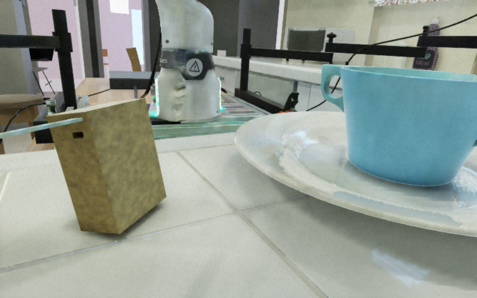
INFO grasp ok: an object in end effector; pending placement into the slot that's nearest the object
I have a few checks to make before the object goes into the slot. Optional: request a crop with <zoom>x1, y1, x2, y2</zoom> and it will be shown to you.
<zoom>0, 60, 120, 180</zoom>
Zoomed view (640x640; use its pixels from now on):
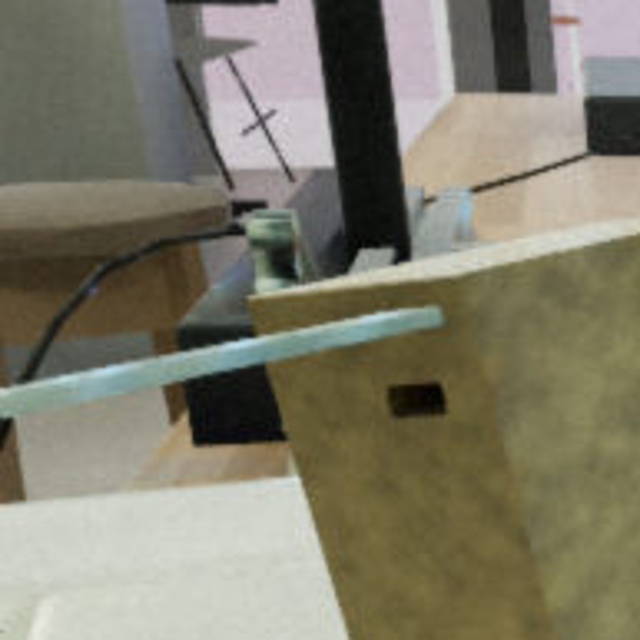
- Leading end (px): [422, 316]
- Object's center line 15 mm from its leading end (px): [232, 361]
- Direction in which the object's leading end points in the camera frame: [0.34, -0.28, 0.90]
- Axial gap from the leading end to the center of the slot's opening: 1.9 mm
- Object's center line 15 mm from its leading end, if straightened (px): [234, 364]
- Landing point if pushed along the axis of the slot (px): [442, 311]
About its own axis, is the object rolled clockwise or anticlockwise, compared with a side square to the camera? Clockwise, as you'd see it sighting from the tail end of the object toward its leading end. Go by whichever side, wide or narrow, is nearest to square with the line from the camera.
Clockwise
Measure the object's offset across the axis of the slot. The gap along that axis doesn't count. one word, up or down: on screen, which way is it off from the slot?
up
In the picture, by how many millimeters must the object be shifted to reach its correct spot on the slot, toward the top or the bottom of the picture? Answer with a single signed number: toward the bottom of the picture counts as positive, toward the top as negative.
+5.7 mm
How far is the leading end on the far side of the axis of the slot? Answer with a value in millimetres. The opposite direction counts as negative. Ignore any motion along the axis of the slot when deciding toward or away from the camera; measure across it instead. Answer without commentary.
-5.8
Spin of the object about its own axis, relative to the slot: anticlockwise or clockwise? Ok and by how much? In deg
1 deg clockwise
